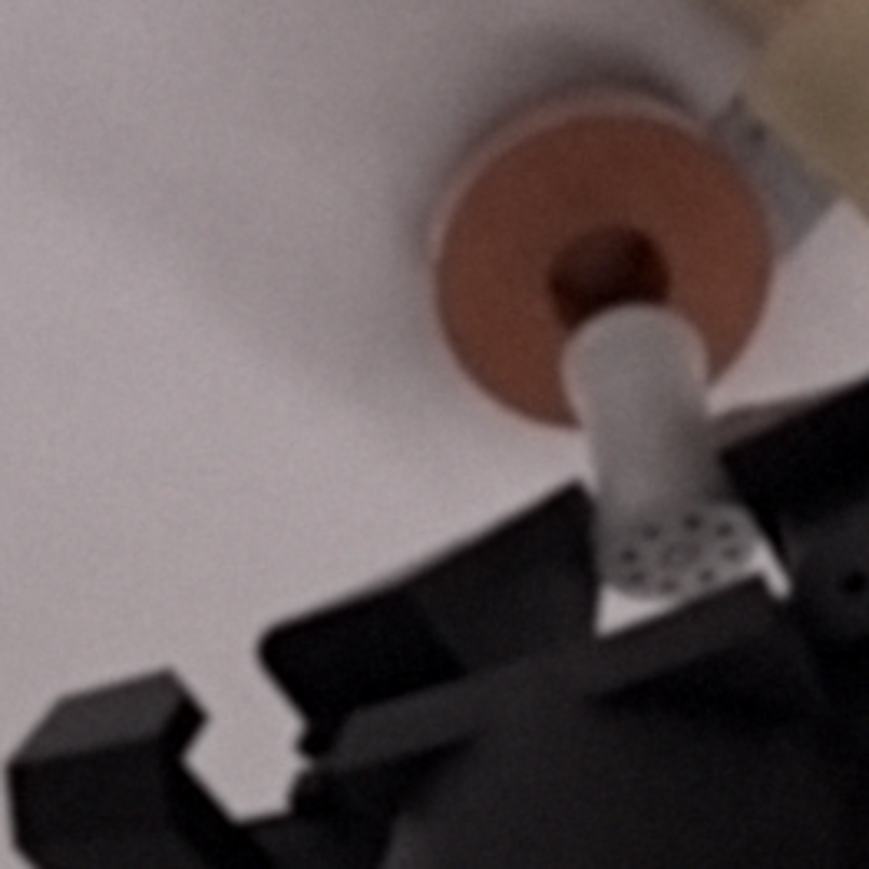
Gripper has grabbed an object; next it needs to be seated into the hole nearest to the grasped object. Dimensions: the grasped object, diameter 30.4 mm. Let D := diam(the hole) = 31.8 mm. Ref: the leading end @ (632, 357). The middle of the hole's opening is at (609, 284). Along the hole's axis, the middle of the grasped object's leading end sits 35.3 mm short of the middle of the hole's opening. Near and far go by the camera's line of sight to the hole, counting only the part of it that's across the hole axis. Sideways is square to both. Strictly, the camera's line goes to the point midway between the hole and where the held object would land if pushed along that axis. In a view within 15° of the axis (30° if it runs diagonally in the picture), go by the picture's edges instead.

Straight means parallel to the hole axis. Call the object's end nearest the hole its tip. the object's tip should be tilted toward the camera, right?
no
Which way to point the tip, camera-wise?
Away from the camera.
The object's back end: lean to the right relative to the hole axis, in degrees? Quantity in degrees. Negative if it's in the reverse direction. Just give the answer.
-8
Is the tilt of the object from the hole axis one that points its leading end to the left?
No
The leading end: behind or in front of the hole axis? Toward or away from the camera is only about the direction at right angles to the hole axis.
Behind
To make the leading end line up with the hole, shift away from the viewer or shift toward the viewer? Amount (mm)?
Toward, 1.6 mm
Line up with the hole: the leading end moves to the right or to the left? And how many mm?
Right, 2.5 mm
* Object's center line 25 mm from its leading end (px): (651, 438)
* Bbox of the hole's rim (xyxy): [546, 224, 671, 342]
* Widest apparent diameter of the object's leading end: 139 px
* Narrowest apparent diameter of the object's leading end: 102 px
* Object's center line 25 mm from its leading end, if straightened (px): (658, 414)
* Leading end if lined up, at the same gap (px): (639, 347)
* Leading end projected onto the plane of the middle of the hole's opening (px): (602, 294)
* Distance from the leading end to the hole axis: 3.0 mm
